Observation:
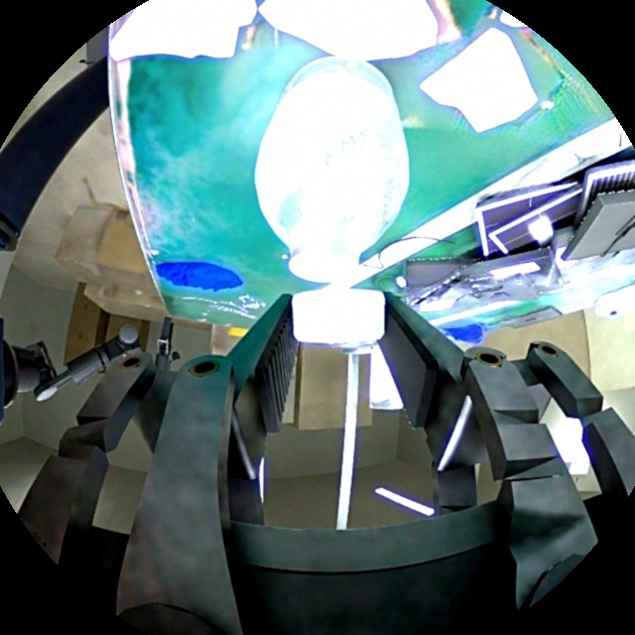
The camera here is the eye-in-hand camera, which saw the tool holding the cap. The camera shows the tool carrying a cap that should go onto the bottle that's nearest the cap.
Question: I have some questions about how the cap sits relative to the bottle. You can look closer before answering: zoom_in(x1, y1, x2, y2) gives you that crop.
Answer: zoom_in(260, 230, 430, 400)
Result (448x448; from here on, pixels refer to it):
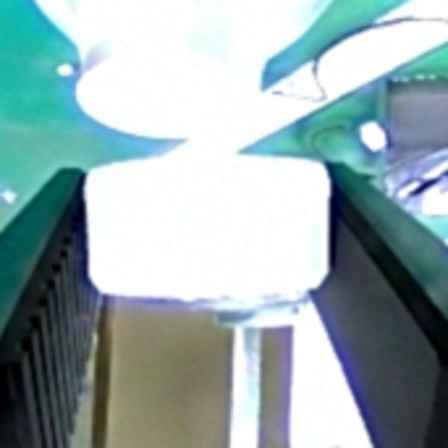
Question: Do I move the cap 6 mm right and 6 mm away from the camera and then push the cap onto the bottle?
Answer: Not yet. That move goes the wrong way. Tilt the cap's rear end 4 degrees left and 14 degrees toward the camera, pivoting on its leading end. Shift the cap 6 mm left and 6 mm away from the camera. Then guide it straight on.
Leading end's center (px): (206, 172)
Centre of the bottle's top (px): (168, 100)
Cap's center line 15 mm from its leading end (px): (208, 273)
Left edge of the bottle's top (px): (78, 97)
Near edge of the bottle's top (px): (167, 53)
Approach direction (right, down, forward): [0.05, -0.96, 0.26]
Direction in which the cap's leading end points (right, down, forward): [-0.02, -1.00, 0.03]
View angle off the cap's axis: 83 degrees
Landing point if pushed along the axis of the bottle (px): (208, 85)
